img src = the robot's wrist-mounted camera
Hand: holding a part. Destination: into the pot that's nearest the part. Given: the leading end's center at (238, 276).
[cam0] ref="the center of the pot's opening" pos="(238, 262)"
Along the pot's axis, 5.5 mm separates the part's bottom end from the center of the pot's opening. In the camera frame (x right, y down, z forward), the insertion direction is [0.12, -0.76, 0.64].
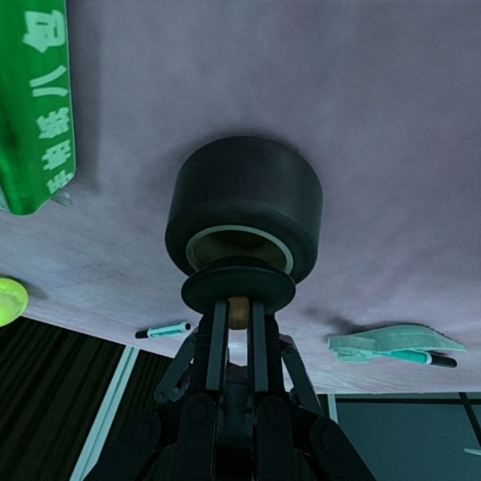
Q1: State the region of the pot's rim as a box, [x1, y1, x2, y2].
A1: [191, 230, 287, 286]

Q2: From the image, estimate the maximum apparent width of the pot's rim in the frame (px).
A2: 96 px

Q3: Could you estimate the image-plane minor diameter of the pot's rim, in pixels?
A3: 55 px

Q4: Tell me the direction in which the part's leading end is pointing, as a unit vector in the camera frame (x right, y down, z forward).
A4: [-0.03, -0.77, 0.64]

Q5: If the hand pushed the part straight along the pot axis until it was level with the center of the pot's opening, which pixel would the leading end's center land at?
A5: (239, 268)

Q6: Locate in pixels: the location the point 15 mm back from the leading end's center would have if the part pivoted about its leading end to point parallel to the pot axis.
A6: (234, 301)

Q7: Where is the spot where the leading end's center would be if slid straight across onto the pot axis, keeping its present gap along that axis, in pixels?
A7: (237, 270)

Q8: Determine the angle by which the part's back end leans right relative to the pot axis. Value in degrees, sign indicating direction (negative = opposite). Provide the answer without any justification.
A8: 9

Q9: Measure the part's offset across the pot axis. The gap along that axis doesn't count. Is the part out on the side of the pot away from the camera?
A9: Yes
